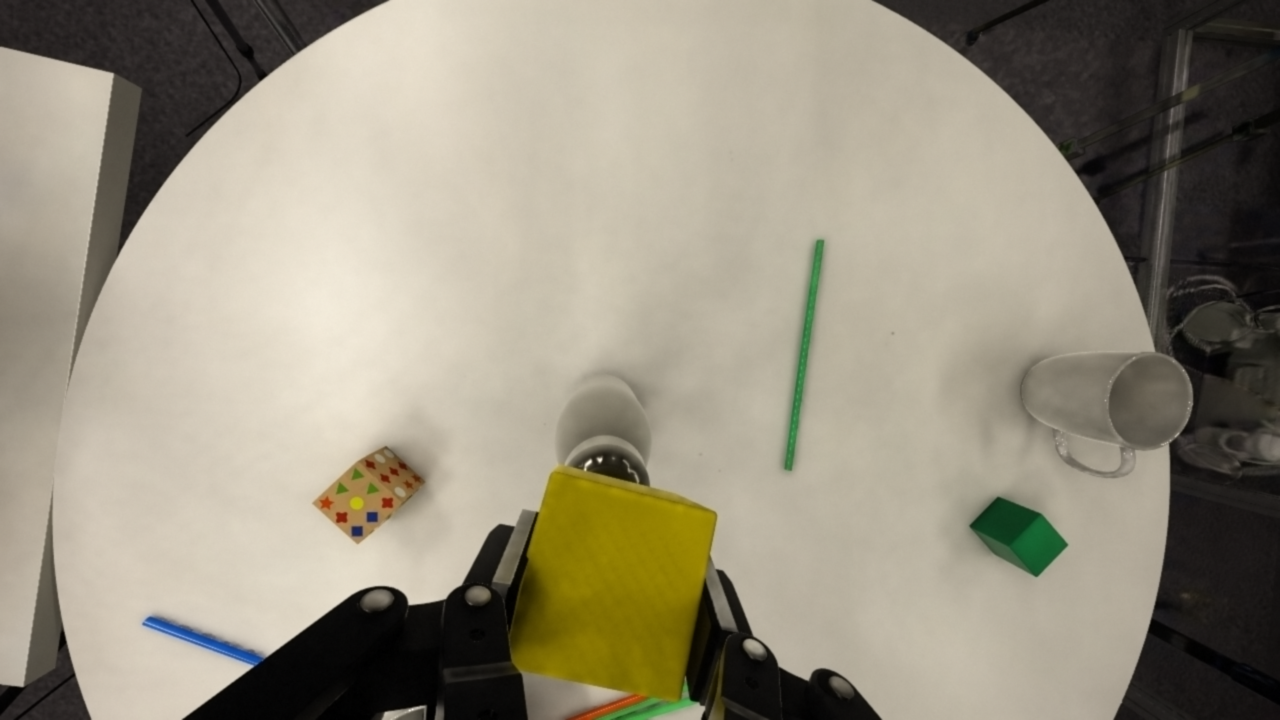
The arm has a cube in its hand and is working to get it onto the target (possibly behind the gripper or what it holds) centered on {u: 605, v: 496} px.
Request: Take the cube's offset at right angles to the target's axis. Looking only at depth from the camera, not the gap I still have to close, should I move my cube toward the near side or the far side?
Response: Toward the near side.

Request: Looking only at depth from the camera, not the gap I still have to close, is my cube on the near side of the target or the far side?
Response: It's on the far side.

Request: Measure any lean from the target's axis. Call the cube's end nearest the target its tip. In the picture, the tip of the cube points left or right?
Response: left

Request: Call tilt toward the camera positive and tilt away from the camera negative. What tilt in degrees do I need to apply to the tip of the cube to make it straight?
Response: +14°

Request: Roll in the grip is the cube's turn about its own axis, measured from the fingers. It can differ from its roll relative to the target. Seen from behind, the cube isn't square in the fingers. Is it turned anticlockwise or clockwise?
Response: clockwise

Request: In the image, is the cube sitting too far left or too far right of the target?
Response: Left
